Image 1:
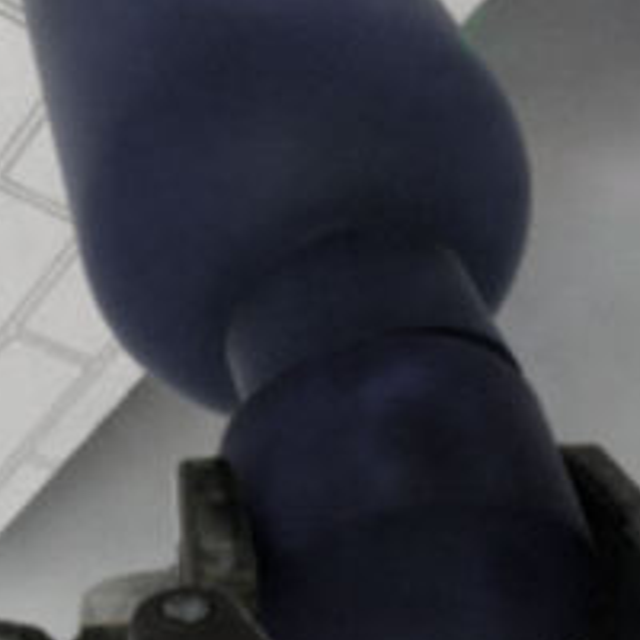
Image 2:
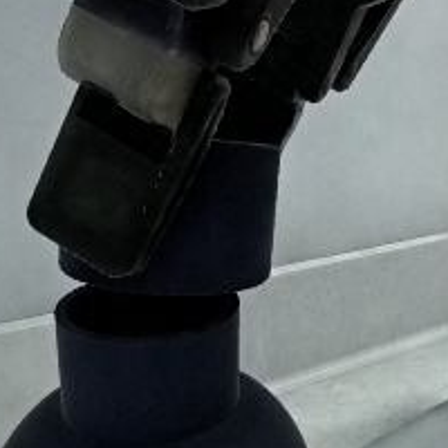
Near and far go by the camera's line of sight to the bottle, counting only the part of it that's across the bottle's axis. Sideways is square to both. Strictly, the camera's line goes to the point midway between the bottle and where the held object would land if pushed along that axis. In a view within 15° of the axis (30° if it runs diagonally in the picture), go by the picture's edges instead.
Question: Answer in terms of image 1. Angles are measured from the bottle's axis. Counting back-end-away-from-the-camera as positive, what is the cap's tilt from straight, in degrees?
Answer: -4 degrees
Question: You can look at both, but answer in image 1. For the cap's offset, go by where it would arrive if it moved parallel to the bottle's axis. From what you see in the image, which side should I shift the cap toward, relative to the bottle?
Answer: The right
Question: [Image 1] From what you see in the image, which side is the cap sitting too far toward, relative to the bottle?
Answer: The left
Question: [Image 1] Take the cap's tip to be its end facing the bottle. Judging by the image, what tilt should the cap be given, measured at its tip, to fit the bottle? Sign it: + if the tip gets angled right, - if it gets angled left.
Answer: -7°
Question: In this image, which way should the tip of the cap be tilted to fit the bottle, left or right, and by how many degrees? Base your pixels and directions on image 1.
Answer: Left, 7 degrees
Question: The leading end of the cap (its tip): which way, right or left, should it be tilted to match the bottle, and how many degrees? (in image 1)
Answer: Left, 7°
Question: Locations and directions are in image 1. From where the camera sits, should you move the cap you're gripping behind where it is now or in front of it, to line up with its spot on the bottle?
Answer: Behind
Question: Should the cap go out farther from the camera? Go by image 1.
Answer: Yes
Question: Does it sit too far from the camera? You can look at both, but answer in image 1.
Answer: No.
